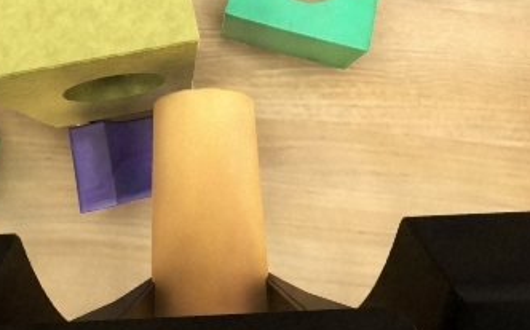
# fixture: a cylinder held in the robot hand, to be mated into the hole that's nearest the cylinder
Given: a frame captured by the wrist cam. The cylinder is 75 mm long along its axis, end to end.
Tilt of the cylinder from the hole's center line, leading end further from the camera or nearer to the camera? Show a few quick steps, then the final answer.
If it were straight, the cylinder would be seen about 81° from end-on
It's seen about 74° from end-on
Its tail end leans 81 - 74 = 7° nearer to the camera, so its leading end points further from the camera
So: Further
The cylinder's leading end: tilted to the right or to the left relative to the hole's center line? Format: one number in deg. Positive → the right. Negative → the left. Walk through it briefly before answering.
Leading end at (203, 103)
50 mm back along its center line: (206, 245)
If it were straight, that would be at (232, 240)
The difference has a component of 27.1 px to the left
At about 2.89 px/mm, that's 27.1 / 2.89 = 9.4 mm
Its tail end leans asin(9.4 / 50) = 11° that way, so its leading end points to the right
So: 11
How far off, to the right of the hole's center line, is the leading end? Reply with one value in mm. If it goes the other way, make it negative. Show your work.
Leading end at (203, 103), hole at (115, 88)
Gap along the axis ≈ 14.3 mm
Pushed straight in, it lands at (195, 68)
Its miss has a component of 82.7 px to the right
Scale that way ≈ 2.52 px/mm
Offset = 82.7 / 2.52 = 32.8 mm
So: 32.8
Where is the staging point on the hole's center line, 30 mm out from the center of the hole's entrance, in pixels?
(126, 163)
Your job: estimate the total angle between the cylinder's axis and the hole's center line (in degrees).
13
